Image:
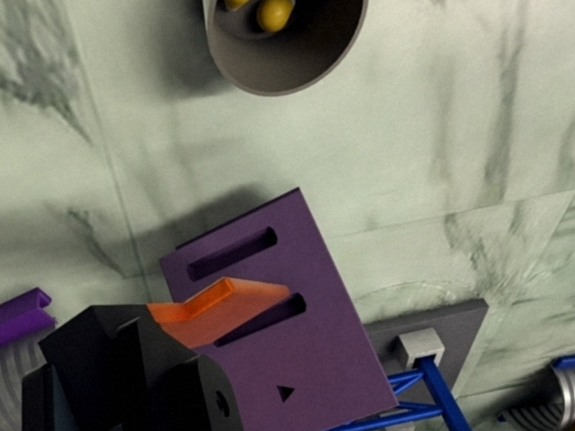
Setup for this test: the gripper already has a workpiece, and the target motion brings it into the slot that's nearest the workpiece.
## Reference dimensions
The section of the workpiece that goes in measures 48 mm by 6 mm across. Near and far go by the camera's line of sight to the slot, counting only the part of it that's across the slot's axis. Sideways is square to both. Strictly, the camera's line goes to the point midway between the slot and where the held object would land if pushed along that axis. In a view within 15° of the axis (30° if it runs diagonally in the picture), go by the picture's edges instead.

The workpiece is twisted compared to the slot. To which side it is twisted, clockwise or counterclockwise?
Counterclockwise
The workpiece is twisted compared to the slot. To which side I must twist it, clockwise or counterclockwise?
Clockwise
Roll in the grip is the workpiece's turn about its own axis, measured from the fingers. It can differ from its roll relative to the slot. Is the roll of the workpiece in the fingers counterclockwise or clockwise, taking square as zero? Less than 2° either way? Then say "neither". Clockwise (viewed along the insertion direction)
counterclockwise
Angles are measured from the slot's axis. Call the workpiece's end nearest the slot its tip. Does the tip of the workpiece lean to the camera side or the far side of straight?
It leans to the far side, by 5°.
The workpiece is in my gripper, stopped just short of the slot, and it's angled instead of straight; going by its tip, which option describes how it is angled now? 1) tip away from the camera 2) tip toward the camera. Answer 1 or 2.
1
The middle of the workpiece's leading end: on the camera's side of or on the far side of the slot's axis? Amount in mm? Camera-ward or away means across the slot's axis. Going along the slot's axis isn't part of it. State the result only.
0.4 mm to the far side
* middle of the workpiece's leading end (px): (246, 314)
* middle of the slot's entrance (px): (256, 320)
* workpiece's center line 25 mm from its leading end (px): (232, 316)
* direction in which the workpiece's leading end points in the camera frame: [0.36, 0.01, 0.93]
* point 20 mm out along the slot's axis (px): (246, 315)
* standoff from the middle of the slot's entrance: 20.0 mm
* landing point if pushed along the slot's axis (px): (256, 319)
